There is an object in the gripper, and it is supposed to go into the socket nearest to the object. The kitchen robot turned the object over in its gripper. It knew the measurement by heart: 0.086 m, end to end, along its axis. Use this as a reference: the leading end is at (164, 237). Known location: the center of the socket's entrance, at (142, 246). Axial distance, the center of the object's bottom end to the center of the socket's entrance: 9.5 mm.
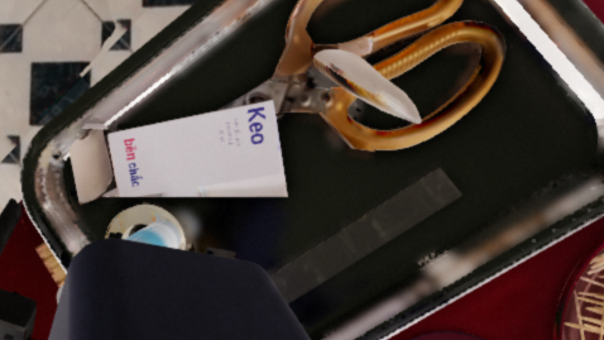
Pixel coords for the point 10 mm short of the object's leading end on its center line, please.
(156, 242)
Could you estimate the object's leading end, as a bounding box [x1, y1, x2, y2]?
[148, 219, 180, 254]
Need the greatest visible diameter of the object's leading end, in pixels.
36 px
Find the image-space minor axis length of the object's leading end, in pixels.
31 px
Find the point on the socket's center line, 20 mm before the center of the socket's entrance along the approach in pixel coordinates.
(133, 253)
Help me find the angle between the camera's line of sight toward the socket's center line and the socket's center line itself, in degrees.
17.9 deg
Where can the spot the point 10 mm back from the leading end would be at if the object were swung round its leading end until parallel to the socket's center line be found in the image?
(160, 240)
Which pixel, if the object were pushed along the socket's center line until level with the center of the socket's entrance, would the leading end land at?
(167, 234)
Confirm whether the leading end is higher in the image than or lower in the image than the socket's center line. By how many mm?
higher, 7.9 mm
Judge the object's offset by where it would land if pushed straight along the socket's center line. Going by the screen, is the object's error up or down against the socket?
The error is up on the screen.
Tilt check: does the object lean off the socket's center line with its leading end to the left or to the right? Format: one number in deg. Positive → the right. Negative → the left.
14.6
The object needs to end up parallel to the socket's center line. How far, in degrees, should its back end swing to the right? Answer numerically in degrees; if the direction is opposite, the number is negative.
14.6
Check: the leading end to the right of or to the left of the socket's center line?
right
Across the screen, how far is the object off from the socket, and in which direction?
15.6 mm to the right
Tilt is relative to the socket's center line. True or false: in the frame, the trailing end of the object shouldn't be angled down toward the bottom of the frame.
True
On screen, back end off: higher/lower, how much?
Lower, 9.6°
